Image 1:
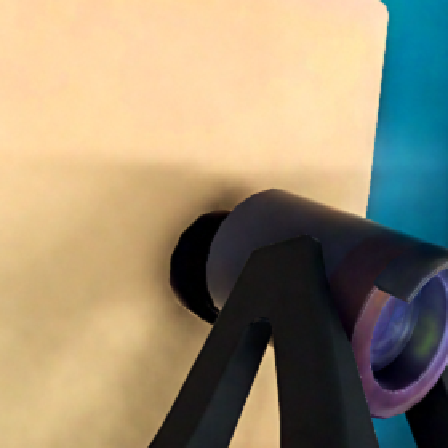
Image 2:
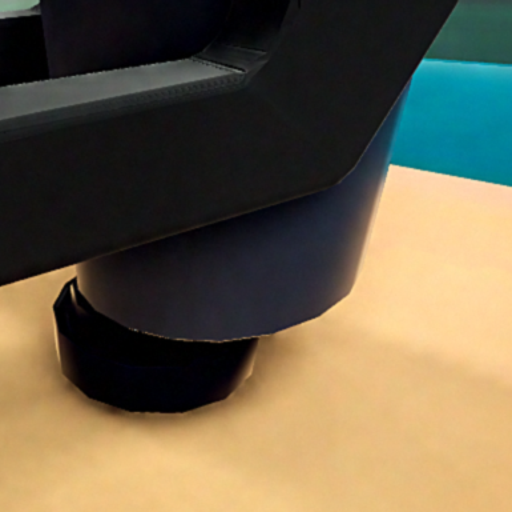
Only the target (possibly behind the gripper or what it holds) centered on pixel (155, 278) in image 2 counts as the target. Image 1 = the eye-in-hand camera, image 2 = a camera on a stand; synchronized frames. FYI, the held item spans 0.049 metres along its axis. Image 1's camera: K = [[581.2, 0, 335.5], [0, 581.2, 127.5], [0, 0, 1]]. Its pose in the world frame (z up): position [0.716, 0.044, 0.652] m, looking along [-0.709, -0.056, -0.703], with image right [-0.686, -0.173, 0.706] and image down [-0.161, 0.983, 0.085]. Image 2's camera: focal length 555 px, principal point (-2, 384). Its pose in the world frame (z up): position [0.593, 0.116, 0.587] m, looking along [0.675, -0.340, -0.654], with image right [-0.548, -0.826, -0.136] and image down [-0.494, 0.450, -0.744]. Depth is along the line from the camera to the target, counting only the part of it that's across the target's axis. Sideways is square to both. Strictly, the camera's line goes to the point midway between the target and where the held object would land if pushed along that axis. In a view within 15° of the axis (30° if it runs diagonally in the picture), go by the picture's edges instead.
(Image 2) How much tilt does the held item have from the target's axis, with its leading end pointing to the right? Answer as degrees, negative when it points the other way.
4

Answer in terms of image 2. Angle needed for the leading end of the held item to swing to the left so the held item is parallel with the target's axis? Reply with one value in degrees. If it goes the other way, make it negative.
4

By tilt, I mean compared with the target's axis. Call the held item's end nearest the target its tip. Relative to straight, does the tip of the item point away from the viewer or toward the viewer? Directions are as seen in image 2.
away

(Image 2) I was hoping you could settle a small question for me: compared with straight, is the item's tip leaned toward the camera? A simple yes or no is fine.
No

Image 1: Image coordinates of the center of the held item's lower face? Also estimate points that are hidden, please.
(264, 254)

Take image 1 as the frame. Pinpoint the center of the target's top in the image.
(244, 273)

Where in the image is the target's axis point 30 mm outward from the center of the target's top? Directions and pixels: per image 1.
(340, 316)

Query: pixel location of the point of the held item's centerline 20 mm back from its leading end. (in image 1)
(323, 285)

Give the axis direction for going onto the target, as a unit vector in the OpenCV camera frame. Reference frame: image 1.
[-0.71, -0.08, 0.70]

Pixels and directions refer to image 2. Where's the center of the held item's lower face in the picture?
(207, 261)

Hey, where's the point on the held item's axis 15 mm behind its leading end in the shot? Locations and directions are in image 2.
(213, 129)

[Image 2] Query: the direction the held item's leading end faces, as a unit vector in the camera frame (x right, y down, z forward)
[0.21, 0.72, 0.66]

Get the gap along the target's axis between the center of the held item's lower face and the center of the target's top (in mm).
1.6

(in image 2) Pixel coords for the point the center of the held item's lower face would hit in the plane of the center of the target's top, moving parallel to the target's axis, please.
(205, 274)

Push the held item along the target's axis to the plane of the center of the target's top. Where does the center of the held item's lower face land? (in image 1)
(260, 253)
